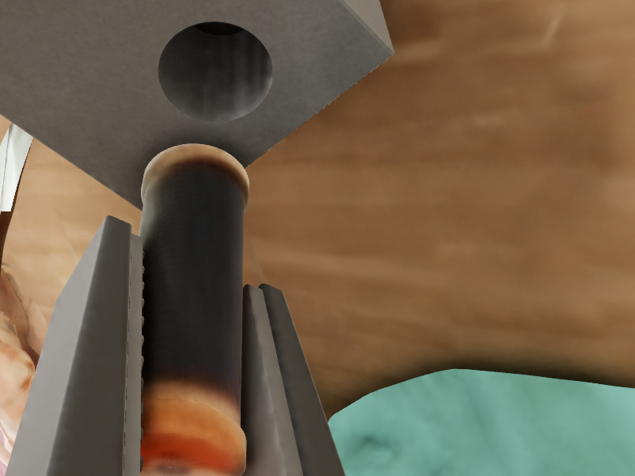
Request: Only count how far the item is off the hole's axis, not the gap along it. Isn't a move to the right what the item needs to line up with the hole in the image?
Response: Yes
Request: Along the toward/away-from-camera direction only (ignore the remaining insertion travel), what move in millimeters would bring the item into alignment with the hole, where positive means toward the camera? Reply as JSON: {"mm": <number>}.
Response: {"mm": 18.0}
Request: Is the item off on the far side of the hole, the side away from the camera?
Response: Yes
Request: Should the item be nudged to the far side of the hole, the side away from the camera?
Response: No
